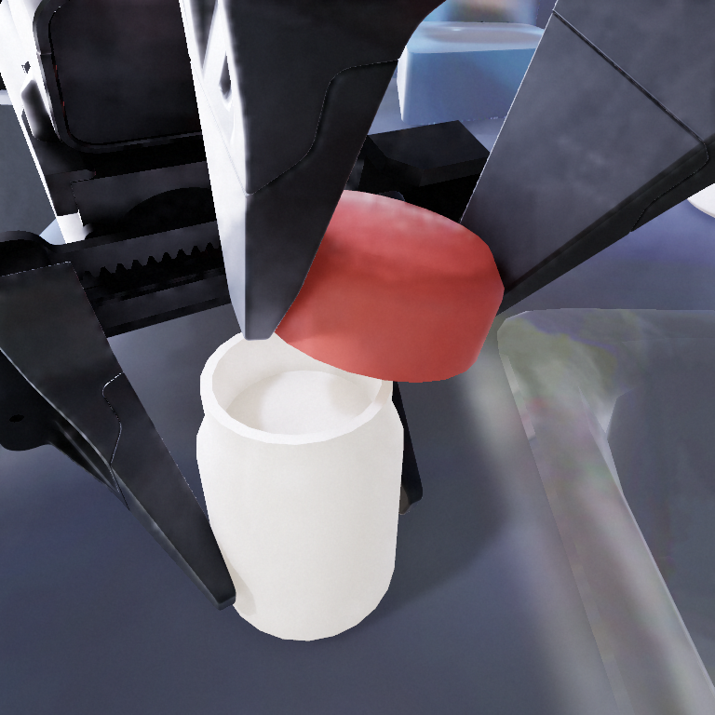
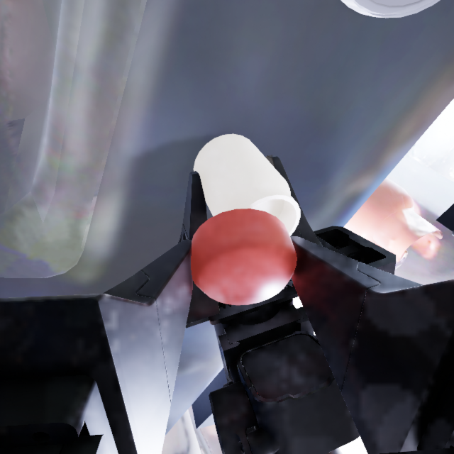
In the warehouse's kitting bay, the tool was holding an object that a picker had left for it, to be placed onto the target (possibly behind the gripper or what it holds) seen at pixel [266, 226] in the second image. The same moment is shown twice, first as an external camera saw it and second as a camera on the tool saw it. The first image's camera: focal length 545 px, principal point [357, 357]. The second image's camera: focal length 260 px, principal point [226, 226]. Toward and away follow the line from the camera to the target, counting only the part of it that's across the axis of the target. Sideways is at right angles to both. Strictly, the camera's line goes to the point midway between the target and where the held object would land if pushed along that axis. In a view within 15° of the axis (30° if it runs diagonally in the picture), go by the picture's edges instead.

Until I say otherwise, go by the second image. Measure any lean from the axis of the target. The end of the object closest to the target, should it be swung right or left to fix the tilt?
It should be swung left.
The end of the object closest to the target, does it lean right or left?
It leans right.
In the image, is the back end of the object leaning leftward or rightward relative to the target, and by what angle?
Leftward, 13°
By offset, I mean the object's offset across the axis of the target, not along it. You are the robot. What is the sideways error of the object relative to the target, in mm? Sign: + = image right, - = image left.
-15 mm
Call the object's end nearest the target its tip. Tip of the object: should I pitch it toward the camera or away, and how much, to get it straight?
Toward, 6°
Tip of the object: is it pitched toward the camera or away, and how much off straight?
Away, 6°
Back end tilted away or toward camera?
toward
